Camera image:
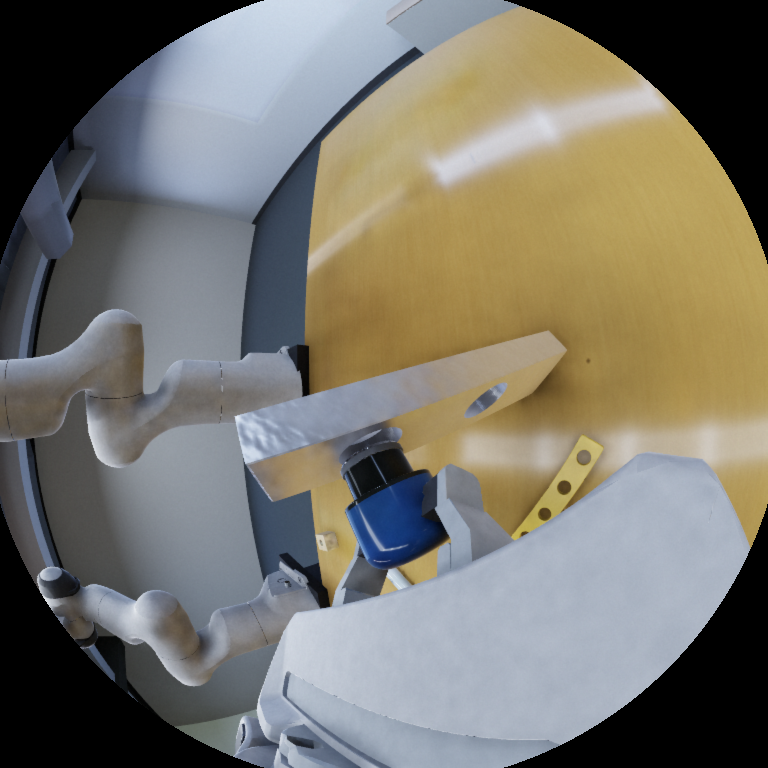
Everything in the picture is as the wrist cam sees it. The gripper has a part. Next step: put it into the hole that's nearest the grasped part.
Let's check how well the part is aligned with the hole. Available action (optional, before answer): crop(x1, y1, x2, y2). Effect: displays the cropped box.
crop(270, 380, 480, 590)
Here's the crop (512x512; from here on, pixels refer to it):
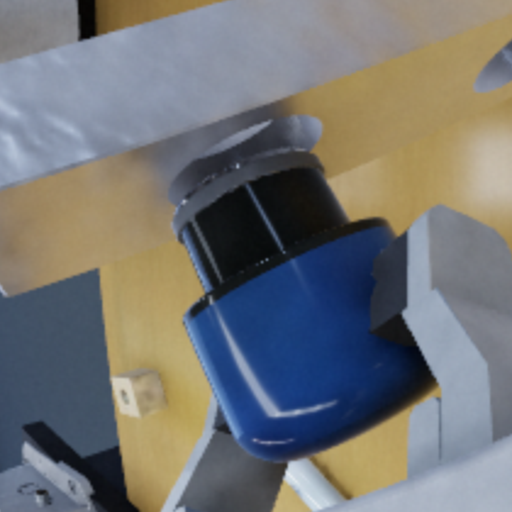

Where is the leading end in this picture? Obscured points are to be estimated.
(243, 188)

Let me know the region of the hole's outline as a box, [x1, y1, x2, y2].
[167, 115, 322, 208]

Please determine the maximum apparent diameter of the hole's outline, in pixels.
171 px

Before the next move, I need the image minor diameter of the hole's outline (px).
58 px

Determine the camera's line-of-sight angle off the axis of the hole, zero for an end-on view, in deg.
70°

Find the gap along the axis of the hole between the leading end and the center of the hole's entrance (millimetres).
2.2 mm

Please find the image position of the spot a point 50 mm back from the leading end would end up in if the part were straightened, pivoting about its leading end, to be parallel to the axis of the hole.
(366, 416)

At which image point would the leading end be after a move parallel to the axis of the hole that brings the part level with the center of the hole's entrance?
(238, 178)

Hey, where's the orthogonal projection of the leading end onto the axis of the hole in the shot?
(252, 175)

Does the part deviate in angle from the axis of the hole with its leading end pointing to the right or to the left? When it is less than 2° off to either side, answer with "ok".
ok

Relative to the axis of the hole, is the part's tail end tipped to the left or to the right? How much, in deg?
Left, 1°

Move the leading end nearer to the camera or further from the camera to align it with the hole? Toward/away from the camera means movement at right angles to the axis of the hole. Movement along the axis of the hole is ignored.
Nearer

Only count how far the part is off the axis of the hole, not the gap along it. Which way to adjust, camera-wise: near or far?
Near.

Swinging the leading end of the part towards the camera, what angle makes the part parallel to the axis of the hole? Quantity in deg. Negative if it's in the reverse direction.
1
